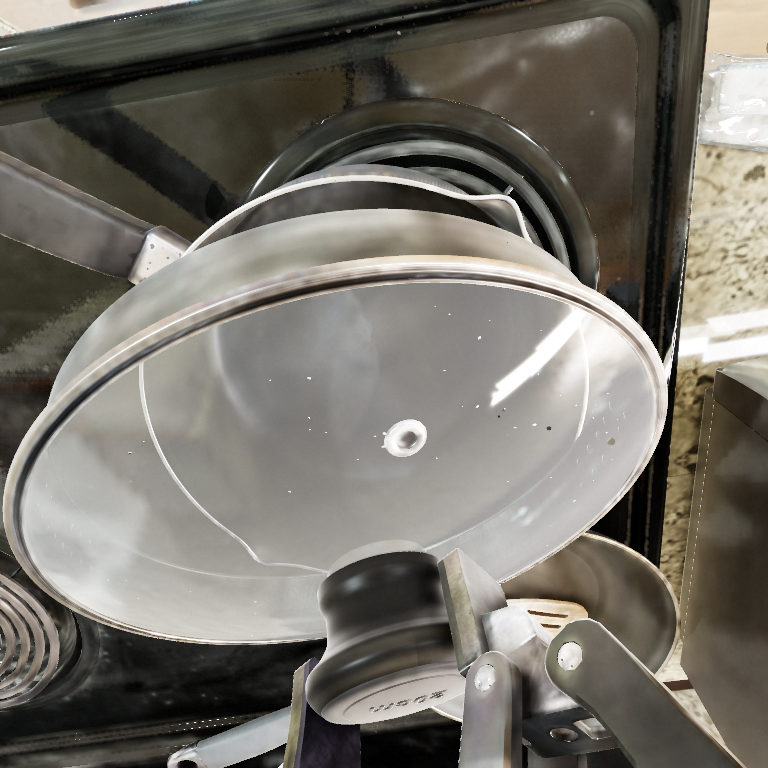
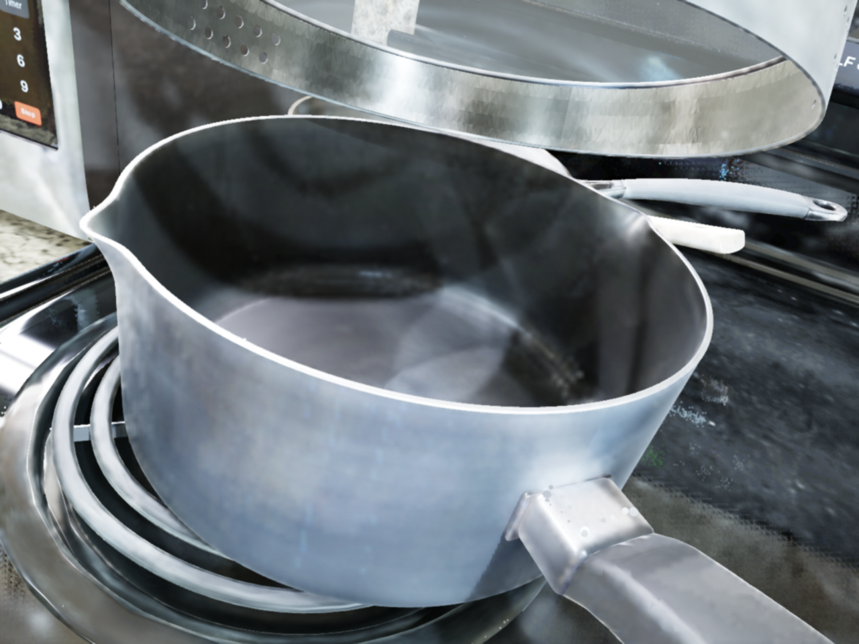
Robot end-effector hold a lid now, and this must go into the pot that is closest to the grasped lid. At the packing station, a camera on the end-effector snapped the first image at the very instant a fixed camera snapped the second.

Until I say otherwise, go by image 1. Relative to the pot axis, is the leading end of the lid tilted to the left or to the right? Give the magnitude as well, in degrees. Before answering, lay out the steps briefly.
Leading end at (353, 452)
50 mm back along its center line: (381, 582)
If it were straight, that would be at (346, 549)
The difference has a component of 37.4 px to the right
At about 3.34 px/mm, that's 37.4 / 3.34 = 11.2 mm
Its tail end leans asin(11.2 / 50) = 13° that way, so its leading end points to the left
Final answer: 13 degrees left

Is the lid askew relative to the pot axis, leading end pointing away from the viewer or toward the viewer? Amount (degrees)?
21 degrees toward

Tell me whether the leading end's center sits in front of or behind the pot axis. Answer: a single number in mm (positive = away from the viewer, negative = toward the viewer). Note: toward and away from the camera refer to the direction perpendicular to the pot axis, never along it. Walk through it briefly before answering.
Image 1: leading end at (353, 452), pot at (366, 409)
Image 2: leading end at (456, 87), pot at (426, 218)
Let g be the gap along the axis, d the offset away from image 1's camera, and s the offset to the right in image 1
s ≈ -4.7 mm
In image 1 it looks 16.2 mm out along the axis: 0.48 g + 0.88 d + 0.02 s = 16.2
In image 2 it looks 40.6 mm out along the axis: 0.92 g + 0.34 d + 0.2 s = 40.6
Solving: g = 48.0 mm, d = -7.7 mm
Final answer: -7.7
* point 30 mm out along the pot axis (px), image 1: (365, 444)
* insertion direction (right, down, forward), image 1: [-0.02, -0.43, 0.90]
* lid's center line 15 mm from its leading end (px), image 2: (467, 37)
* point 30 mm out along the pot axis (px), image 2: (445, 136)
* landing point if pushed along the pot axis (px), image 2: (425, 228)
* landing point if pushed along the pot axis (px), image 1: (357, 394)
